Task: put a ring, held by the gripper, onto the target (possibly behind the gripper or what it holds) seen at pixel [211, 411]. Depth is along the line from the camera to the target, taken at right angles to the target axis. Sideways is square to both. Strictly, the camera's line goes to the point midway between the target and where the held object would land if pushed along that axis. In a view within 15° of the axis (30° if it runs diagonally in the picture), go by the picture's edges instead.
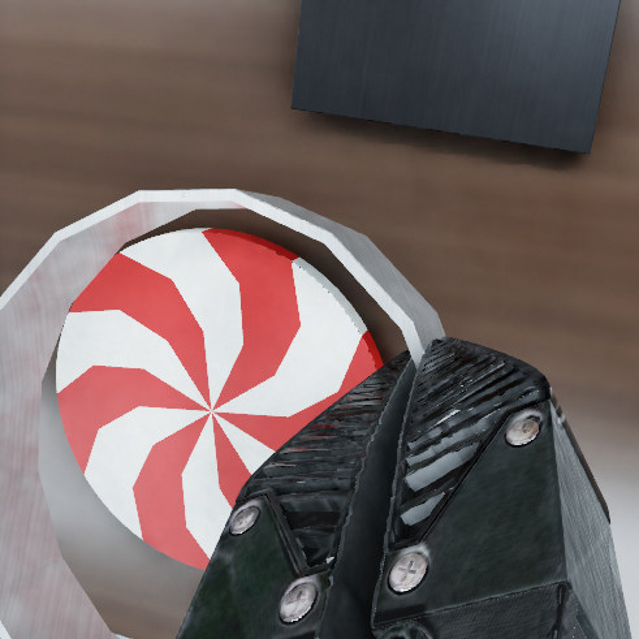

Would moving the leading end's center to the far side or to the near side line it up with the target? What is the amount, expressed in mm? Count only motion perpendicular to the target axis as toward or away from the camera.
far side, 30.5 mm
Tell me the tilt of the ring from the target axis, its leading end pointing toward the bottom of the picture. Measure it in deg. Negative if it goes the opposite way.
11
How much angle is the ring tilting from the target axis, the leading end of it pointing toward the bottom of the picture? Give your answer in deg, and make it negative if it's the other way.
11
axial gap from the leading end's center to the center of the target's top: 39.5 mm
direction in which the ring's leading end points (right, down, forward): [0.26, 0.05, 0.96]
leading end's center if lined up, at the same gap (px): [139, 472]
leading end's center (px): [230, 446]
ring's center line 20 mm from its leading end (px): [185, 470]
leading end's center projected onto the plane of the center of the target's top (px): [289, 387]
